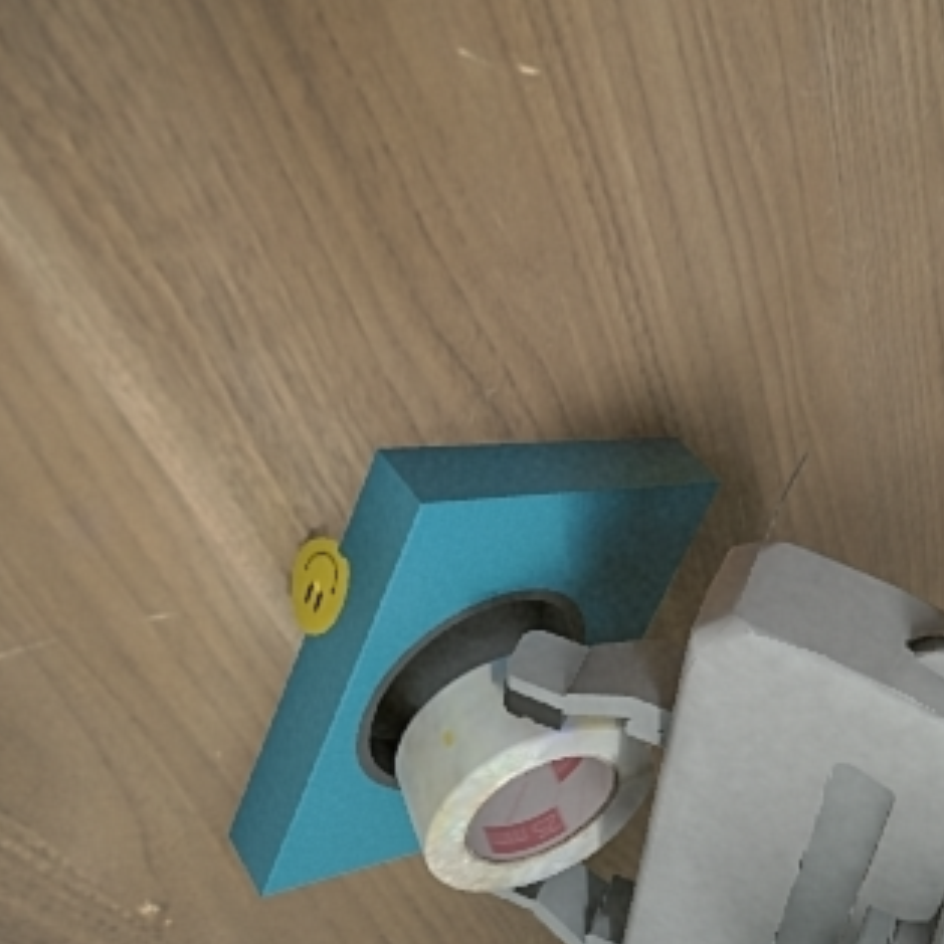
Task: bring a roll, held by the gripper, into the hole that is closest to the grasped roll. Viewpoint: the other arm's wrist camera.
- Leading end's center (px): (507, 730)
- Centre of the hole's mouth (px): (474, 692)
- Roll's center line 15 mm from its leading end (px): (525, 772)
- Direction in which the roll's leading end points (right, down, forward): [-0.43, -0.58, 0.69]
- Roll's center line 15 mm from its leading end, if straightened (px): (535, 768)
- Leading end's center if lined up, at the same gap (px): (503, 732)
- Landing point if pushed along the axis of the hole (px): (478, 691)

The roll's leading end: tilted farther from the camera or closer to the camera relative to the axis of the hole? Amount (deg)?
4 degrees farther

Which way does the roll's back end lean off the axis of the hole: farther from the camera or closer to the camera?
Closer

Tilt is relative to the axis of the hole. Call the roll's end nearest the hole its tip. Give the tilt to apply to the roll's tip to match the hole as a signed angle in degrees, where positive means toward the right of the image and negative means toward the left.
-11°

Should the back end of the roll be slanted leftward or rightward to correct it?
It should be slanted rightward.

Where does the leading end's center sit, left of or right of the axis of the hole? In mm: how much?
1.1 mm right
